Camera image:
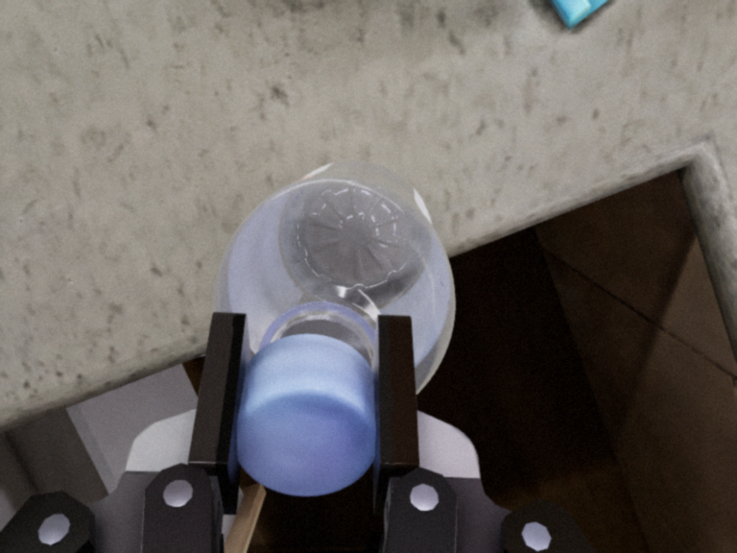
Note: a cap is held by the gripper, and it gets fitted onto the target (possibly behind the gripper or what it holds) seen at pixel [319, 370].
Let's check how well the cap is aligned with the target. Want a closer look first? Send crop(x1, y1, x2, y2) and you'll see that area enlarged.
crop(210, 240, 470, 500)
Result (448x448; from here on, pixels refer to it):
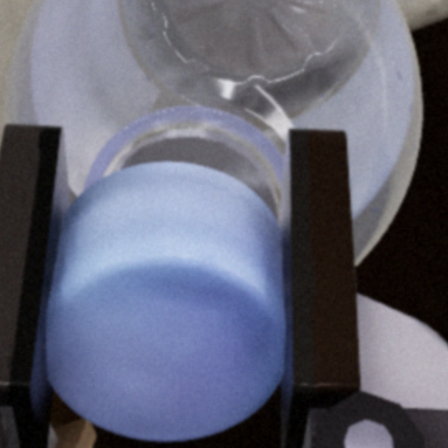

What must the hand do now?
Tilt the cap's back end 7° to the left and 17° nearer to the camera, pivoting on its leading end. Move the cap 1.1 mm to the right and 2.7 mm nearer to the camera. Then push it straight on.

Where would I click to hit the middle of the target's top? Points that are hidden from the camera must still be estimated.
(187, 224)

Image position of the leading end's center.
(170, 256)

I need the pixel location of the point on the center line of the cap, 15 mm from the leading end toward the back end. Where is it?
(164, 334)

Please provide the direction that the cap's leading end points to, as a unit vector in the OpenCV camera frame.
[-0.03, -0.49, 0.87]

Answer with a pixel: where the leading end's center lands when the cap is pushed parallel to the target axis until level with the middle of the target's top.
(174, 240)
